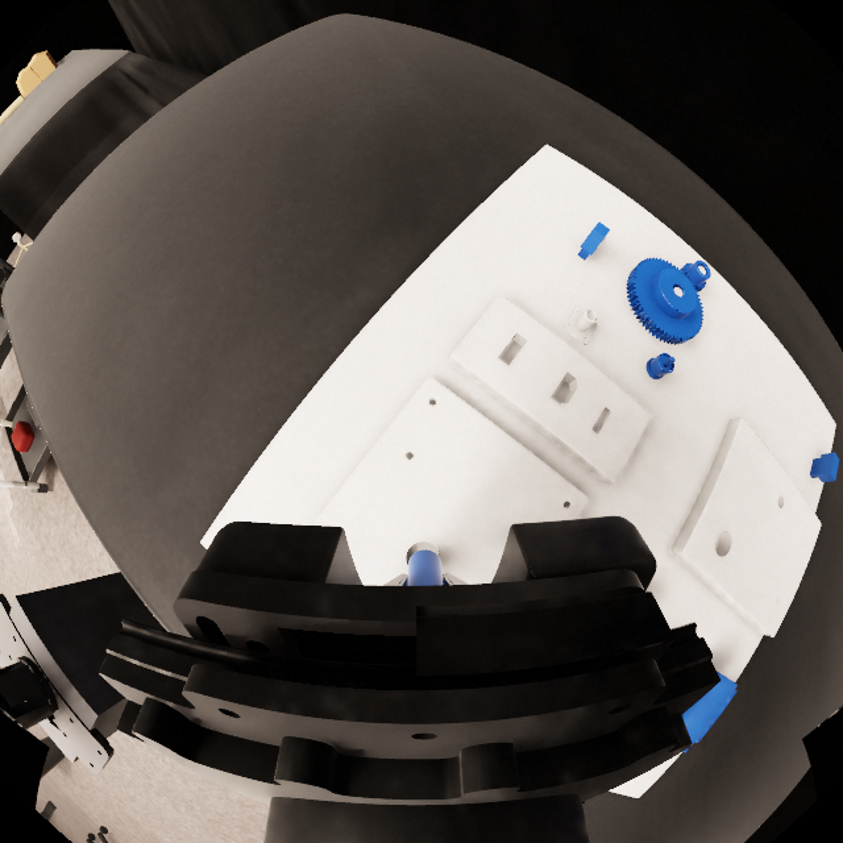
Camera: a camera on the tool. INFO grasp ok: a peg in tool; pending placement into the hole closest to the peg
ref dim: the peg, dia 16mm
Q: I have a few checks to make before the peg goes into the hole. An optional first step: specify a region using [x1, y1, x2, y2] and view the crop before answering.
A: [350, 490, 490, 630]
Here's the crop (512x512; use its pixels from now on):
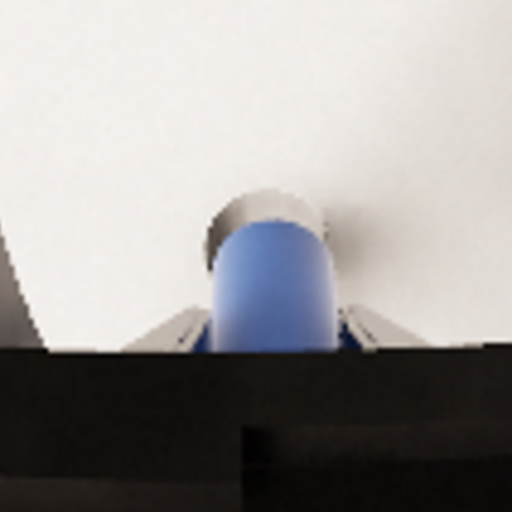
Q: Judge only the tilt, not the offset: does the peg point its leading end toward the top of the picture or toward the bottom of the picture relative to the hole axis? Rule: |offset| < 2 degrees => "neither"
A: up
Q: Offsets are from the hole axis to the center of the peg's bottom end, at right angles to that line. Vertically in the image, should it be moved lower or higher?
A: Higher
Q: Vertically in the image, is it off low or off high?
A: Low
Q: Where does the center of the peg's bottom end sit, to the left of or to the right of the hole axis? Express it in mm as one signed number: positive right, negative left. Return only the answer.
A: +0.7
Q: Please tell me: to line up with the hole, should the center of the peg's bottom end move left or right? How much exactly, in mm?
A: left, 0.7 mm
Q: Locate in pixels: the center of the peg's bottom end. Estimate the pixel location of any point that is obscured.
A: [273, 270]
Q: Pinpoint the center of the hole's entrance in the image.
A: [267, 250]
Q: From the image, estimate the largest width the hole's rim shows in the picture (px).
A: 125 px
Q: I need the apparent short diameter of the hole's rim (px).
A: 119 px
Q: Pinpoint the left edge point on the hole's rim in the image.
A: [204, 250]
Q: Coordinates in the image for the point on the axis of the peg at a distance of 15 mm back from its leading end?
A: [274, 324]
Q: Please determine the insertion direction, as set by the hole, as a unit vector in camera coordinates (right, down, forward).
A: [-0.02, 0.16, 0.99]
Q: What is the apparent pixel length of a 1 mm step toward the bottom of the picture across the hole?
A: 7.0
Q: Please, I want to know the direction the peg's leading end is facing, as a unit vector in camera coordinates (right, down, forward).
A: [0.00, -0.10, 0.99]
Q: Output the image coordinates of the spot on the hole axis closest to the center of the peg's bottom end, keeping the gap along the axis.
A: [268, 258]
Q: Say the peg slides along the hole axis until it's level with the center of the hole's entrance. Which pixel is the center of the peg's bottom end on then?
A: [272, 262]
